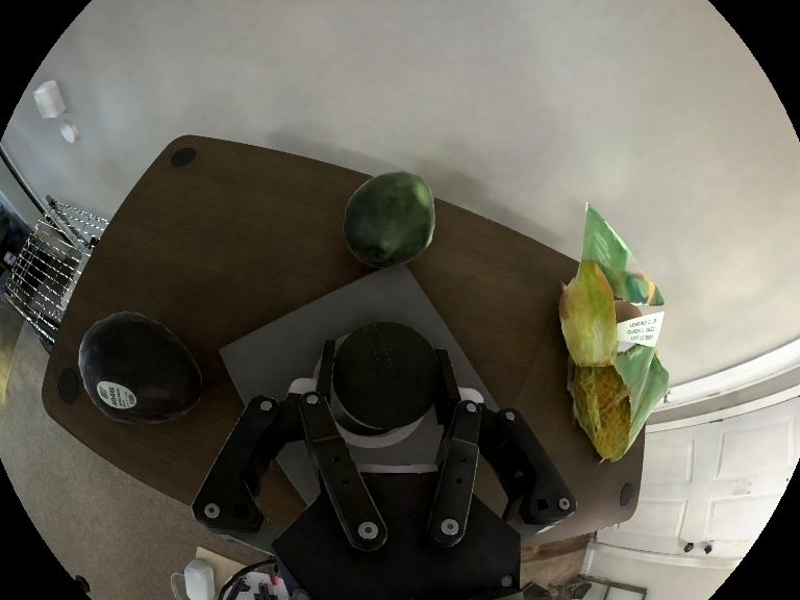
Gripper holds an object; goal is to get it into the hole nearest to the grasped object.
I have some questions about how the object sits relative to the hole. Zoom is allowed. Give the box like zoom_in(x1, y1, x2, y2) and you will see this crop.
zoom_in(270, 260, 500, 490)
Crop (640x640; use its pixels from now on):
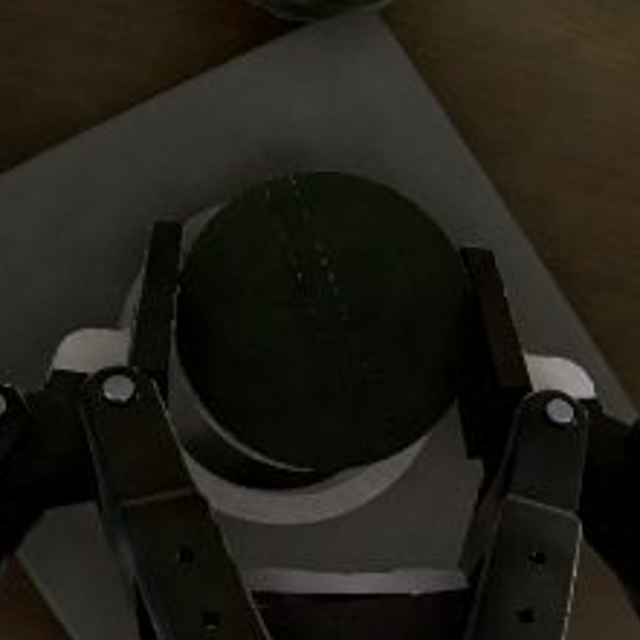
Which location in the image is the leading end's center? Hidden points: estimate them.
(312, 335)
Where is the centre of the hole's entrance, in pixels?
(287, 356)
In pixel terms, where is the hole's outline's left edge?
(146, 348)
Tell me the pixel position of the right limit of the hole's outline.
(419, 360)
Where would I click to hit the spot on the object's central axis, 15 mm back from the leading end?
(323, 322)
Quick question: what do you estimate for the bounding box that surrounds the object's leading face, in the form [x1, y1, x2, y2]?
[176, 206, 444, 470]
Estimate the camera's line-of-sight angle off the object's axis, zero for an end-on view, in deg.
12.1
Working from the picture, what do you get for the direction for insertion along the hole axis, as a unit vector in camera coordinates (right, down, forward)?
[-0.28, 0.36, 0.89]
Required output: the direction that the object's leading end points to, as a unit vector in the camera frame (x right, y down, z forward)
[-0.19, 0.42, 0.89]
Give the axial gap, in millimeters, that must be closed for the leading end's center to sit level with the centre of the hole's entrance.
Can't tell exactly when looking along the axis: about 0 to 12 mm. A look from the side would settle it.
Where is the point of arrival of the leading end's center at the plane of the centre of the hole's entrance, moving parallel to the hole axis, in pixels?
(307, 337)
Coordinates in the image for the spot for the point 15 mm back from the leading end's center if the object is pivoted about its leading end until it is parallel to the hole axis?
(330, 326)
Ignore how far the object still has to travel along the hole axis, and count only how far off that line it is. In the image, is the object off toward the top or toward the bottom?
Top
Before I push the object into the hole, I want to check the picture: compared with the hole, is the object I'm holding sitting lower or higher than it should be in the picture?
higher
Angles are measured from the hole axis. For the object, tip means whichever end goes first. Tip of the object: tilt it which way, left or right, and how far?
5.0° to the left
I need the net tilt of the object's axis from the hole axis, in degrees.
5.8
